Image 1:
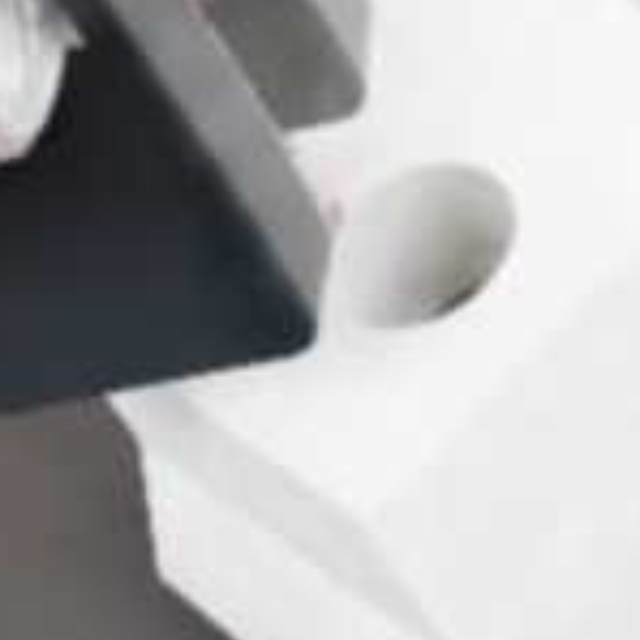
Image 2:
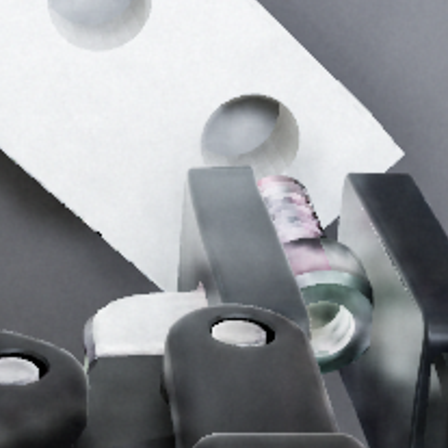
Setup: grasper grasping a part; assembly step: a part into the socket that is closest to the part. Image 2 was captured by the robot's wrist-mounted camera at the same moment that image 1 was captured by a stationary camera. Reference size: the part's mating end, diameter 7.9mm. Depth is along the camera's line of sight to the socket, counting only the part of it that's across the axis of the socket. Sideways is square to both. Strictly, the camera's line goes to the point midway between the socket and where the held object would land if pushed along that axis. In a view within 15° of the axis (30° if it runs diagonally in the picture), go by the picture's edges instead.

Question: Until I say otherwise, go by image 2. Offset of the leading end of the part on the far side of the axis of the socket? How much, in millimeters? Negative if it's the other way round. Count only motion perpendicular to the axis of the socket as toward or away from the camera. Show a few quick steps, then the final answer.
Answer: Image 2: leading end at (274, 205), socket at (250, 141)
Image 1: leading end at (282, 236), socket at (419, 245)
Let g be the gap along the axis, d the offset away from image 2's camera, and s the offset to the right in image 2
s ≈ -1.2 mm
In image 2 it looks 7.6 mm out along the axis: 0.4 g + 0.92 d + 0.01 s = 7.6
In image 1 it looks 4.5 mm out along the axis: 0.71 g - 0.02 d - 0.7 s = 4.5
Solving: g = 5.3 mm, d = 6.0 mm
Answer: 6.0
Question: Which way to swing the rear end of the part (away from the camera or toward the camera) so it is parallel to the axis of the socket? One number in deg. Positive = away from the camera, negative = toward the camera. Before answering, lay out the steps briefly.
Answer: If it were straight, the part would be seen about 26° from end-on
It's seen about 34° from end-on
Its rear end leans 34 - 26 = 8° away from the camera, so its leading end points toward the camera
Answer: -8
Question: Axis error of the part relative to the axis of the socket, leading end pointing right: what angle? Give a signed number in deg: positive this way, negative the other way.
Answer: 5
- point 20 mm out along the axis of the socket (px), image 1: (271, 22)
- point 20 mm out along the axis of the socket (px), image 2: (289, 209)
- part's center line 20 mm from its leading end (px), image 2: (312, 308)
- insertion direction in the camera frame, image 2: [-0.08, -0.38, 0.92]
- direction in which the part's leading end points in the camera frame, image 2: [-0.06, -0.52, 0.85]
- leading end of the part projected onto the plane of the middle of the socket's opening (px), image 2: (264, 187)
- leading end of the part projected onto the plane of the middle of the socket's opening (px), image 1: (322, 294)
